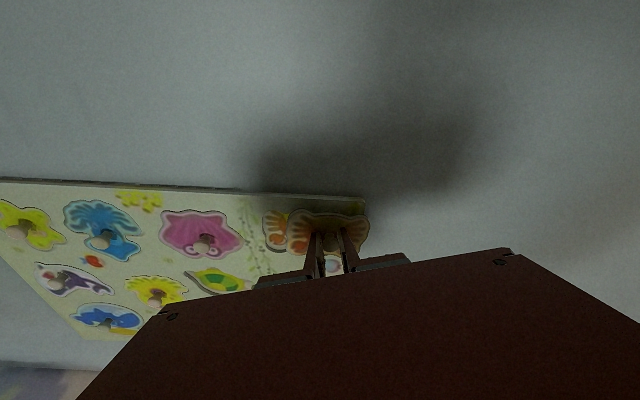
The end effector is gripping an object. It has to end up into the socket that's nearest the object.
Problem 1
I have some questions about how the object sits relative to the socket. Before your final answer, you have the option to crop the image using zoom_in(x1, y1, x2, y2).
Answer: zoom_in(190, 120, 450, 380)
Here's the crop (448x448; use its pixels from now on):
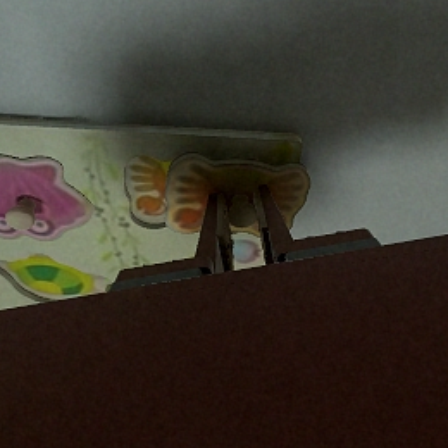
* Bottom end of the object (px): (234, 195)
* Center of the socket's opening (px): (191, 197)
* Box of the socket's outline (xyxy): [123, 155, 260, 234]
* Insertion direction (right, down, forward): [0.02, -0.60, 0.80]
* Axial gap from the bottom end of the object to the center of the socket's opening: 5.5 mm
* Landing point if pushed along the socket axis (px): (234, 186)
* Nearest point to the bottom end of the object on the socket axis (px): (190, 206)

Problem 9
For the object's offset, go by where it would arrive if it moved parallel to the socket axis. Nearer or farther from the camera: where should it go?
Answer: farther

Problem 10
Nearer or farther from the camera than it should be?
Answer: nearer

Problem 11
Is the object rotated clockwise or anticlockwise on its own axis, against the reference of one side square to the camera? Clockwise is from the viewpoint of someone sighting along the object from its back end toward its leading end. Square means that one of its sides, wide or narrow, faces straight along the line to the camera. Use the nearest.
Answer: Clockwise

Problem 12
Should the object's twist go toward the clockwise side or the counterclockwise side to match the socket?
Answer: counterclockwise

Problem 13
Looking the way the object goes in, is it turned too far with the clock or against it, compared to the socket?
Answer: With it

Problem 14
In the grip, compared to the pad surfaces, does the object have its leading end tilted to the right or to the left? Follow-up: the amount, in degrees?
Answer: 0.1° right

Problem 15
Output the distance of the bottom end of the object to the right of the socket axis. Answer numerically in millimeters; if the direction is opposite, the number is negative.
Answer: 18.6

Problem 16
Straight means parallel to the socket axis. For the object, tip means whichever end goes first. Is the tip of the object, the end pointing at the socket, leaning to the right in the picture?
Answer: No
